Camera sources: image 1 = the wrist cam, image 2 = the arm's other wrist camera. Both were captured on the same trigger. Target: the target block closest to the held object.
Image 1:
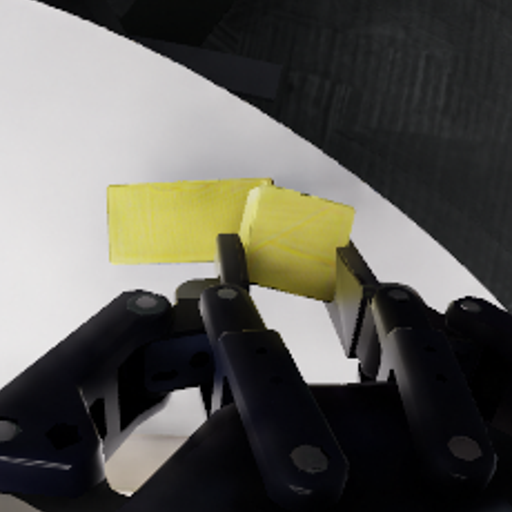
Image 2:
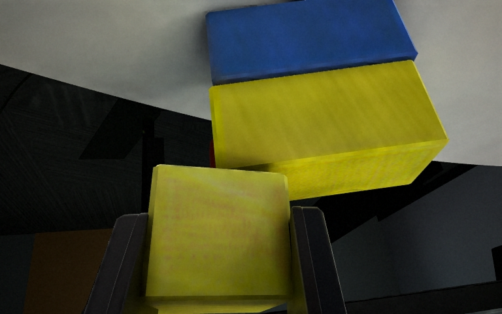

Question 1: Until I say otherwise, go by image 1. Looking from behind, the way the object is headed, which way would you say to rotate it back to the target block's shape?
Counterclockwise.
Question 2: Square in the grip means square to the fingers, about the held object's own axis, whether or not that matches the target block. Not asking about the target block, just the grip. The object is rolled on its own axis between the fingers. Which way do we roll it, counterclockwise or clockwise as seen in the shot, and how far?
Counterclockwise, 12°
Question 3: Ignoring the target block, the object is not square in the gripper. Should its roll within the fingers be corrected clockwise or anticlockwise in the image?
Anticlockwise
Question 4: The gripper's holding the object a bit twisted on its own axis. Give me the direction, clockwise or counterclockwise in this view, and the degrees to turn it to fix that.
Counterclockwise, 12°
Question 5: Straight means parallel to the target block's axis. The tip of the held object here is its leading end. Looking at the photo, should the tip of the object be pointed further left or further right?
It should be pointed further right.
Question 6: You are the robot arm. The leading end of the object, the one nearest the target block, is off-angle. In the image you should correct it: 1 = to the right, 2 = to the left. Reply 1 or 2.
1
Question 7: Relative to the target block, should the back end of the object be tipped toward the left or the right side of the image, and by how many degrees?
Toward the left side, 5 degrees
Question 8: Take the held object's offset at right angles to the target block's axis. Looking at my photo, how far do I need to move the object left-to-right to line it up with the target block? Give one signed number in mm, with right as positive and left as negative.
-32 mm
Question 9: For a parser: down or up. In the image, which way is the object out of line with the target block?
down
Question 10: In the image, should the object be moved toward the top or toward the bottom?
Top
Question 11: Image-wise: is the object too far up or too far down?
Too far down
